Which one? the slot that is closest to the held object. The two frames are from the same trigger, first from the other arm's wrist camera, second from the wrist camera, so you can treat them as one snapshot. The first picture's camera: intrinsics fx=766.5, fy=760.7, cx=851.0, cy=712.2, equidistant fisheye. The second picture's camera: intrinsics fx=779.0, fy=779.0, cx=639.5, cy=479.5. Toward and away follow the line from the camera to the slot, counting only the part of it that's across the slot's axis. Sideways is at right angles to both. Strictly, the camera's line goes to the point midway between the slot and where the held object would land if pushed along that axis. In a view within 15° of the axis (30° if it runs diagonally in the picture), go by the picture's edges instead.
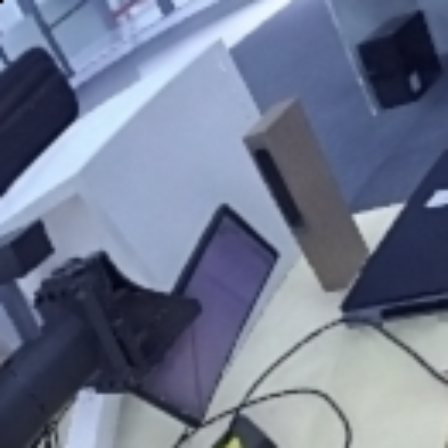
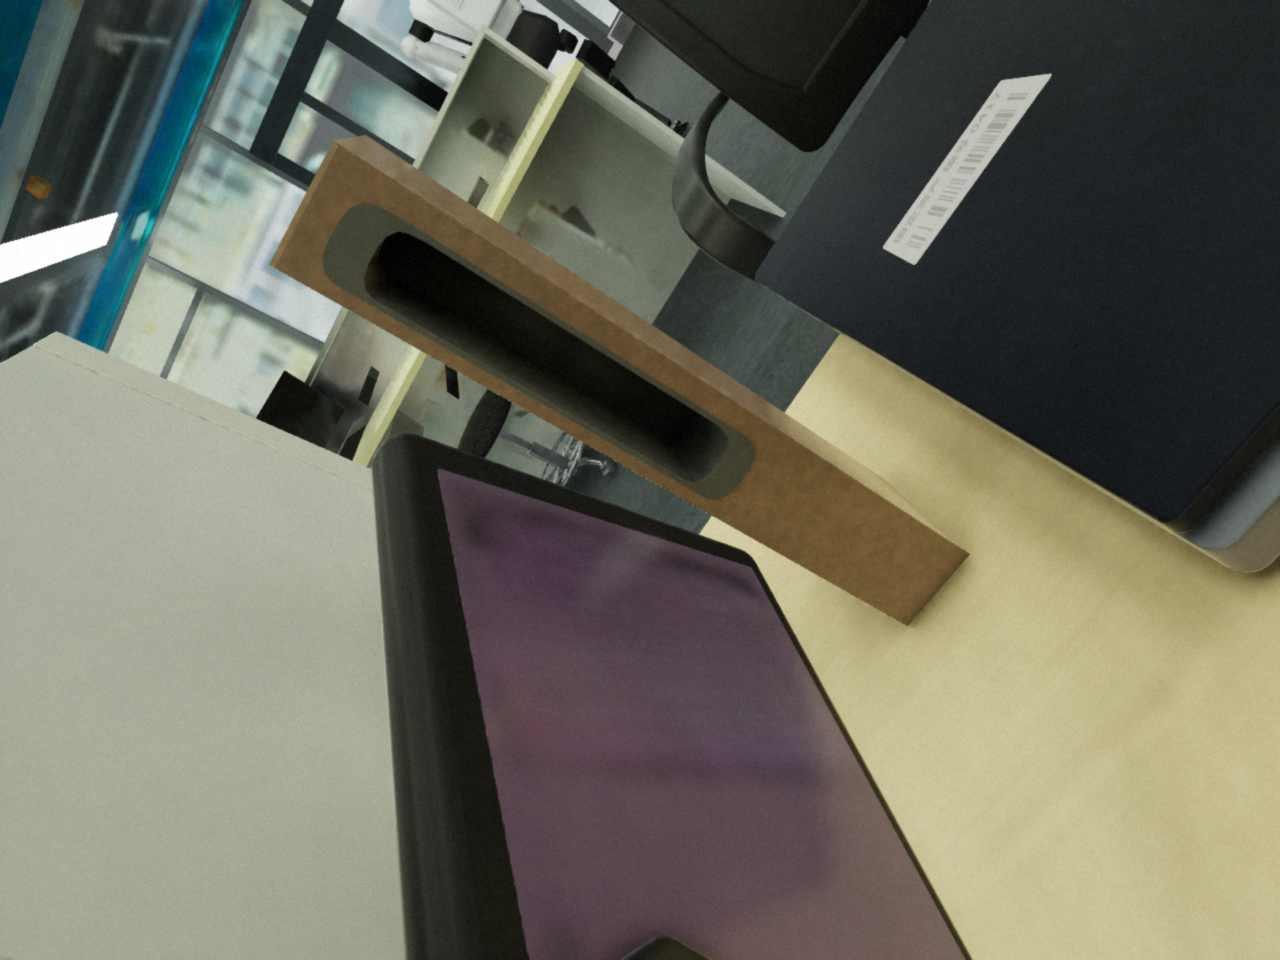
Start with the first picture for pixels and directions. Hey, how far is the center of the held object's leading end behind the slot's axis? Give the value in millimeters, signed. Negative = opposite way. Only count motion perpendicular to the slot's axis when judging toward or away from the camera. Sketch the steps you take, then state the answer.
The first picture: leading end at (251, 228), slot at (280, 189)
The second picture: leading end at (587, 509), slot at (562, 369)
Let g be the gap along the axis, d the offset away from the first picture's camera, and s the offset to the right in the first picture
s ≈ 1.3 mm
In the first picture it looks 37.2 mm out along the axis: 0.73 g + 0.69 d = 37.2
In the second picture it looks 25.6 mm out along the axis: 0.3 g + 0.88 d + 0.36 s = 25.6
Solving: g = 35.4 mm, d = 16.5 mm
Answer: 16.5
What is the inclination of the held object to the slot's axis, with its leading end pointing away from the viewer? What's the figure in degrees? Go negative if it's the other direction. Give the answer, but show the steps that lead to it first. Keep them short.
If it were straight, the held object would be seen about 50° from end-on
It's seen about 66° from end-on
Its back end leans 66 - 50 = 16° away from the viewer, so its leading end points toward the viewer
Answer: -16
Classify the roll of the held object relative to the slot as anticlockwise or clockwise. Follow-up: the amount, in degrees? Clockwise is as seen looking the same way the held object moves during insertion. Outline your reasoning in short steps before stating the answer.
Across its leading end, its midline runs from (223, 202) to (278, 253)
Matched to the slot, that would run from (224, 202) to (277, 253)
So it's rolled about 2° anticlockwise
Answer: Anticlockwise, 2°
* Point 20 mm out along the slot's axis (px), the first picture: (268, 204)
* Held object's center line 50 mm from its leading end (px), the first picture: (223, 281)
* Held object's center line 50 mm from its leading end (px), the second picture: (675, 751)
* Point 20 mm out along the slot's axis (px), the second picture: (574, 398)
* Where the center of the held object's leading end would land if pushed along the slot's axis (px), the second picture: (566, 438)
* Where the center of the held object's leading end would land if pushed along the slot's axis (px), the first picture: (272, 201)
